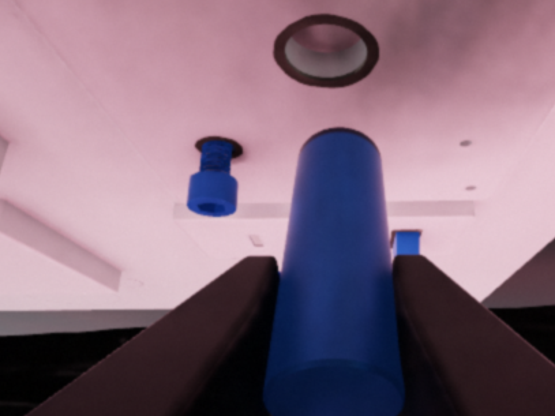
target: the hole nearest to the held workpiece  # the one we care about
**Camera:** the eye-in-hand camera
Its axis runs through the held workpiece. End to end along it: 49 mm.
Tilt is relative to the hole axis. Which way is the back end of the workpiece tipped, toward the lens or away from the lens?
Toward the lens
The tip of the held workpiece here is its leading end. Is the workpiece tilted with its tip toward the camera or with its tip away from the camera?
It's tilted 29° with its tip away from the camera.
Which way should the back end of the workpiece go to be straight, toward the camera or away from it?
Away from the camera, by 29°.
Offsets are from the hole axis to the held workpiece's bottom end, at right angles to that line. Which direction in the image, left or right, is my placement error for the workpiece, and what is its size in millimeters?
Right, 2.8 mm
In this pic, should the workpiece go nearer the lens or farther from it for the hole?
Nearer
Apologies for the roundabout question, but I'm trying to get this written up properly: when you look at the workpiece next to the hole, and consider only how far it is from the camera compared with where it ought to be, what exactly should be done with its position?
Move it closer to the camera
